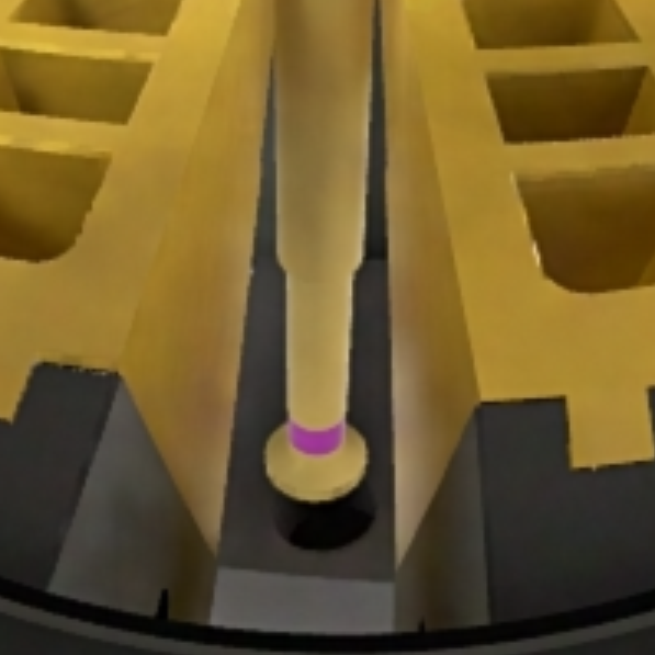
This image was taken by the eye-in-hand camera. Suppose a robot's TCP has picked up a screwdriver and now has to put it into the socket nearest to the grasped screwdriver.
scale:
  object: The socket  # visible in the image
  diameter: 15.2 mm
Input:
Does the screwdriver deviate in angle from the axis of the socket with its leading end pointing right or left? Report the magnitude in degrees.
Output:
left, 9°
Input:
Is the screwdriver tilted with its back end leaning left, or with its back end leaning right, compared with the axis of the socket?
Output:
right
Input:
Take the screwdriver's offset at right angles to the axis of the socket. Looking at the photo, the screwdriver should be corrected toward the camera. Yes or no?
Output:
Yes
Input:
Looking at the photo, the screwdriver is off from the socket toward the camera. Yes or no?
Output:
No
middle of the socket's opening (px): [323, 509]
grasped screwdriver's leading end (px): [315, 466]
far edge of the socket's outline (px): [310, 470]
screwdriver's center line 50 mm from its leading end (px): [320, 248]
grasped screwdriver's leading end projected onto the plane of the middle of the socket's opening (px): [323, 488]
